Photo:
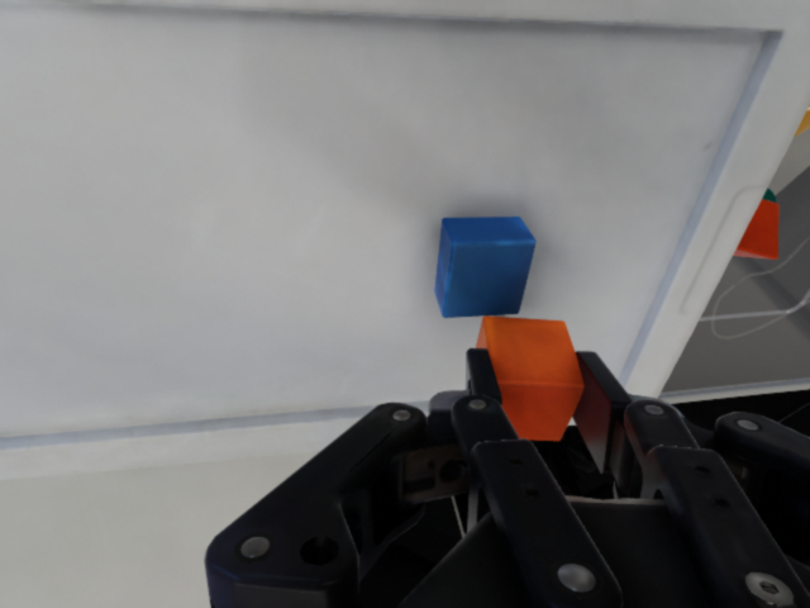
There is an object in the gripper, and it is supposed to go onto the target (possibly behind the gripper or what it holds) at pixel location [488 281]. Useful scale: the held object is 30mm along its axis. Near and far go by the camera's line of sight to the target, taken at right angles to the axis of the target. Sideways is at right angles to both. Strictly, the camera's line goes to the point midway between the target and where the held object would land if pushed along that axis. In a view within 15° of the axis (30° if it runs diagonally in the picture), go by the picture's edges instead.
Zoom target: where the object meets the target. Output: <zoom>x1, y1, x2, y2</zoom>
<zoom>340, 210, 600, 470</zoom>
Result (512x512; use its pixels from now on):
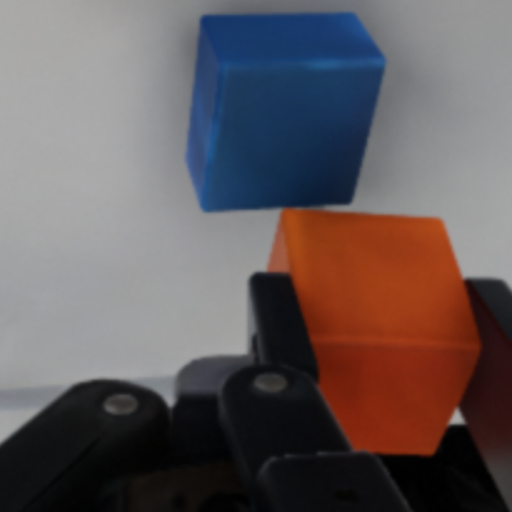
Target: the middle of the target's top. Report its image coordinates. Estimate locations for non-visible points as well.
[292, 140]
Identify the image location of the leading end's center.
[344, 269]
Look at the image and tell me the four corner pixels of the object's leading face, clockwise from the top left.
[280, 204], [444, 215], [400, 326], [253, 318]
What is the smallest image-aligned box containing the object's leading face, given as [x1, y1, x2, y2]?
[253, 204, 444, 326]
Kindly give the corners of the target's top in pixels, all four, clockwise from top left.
[221, 63], [392, 58], [354, 207], [200, 216]
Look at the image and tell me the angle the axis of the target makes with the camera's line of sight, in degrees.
40.3
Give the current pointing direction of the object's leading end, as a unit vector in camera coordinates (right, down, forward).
[0.01, -0.66, 0.76]
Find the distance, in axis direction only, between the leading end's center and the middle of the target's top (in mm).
11
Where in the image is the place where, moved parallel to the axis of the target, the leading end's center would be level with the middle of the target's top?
[325, 230]
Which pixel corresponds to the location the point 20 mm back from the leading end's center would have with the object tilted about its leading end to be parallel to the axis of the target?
[382, 349]
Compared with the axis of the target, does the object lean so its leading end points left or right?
Right
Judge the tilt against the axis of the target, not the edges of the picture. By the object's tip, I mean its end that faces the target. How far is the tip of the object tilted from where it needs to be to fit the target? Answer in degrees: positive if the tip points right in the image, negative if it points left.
+9.5°
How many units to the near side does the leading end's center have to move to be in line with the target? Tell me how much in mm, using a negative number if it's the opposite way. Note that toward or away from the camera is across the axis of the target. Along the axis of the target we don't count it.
24
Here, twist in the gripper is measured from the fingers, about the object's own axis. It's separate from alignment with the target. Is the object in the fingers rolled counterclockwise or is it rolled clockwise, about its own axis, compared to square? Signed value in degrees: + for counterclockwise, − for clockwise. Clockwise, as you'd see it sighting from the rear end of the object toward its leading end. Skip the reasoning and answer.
-5.5
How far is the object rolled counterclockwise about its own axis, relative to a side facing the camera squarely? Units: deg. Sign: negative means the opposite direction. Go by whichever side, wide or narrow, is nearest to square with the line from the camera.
-20.9
